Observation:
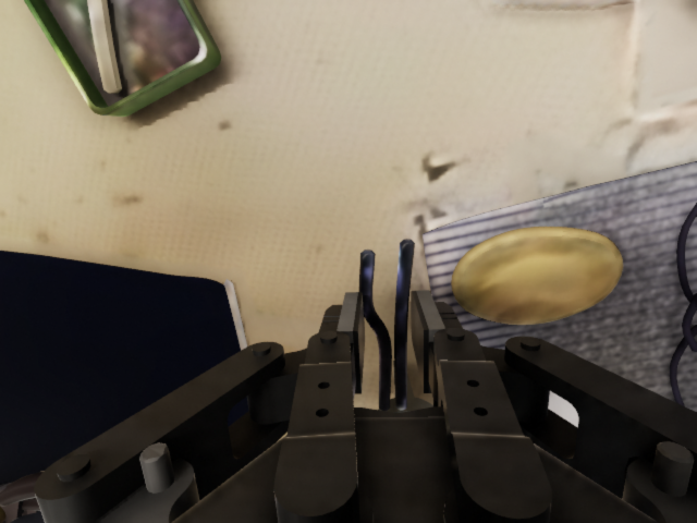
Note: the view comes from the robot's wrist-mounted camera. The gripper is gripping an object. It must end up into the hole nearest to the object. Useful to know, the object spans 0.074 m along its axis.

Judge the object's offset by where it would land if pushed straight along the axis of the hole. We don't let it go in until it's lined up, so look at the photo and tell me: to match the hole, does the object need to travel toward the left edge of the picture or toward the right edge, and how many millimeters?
Toward the right edge, 6.5 mm

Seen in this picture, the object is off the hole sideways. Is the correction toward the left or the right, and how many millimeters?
Toward the right, 6.5 mm

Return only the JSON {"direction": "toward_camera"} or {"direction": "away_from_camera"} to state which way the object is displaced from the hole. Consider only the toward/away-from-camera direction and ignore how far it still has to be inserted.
{"direction": "away_from_camera"}

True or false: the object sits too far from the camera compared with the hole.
True

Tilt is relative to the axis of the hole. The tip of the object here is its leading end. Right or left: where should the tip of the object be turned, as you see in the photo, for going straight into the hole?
right
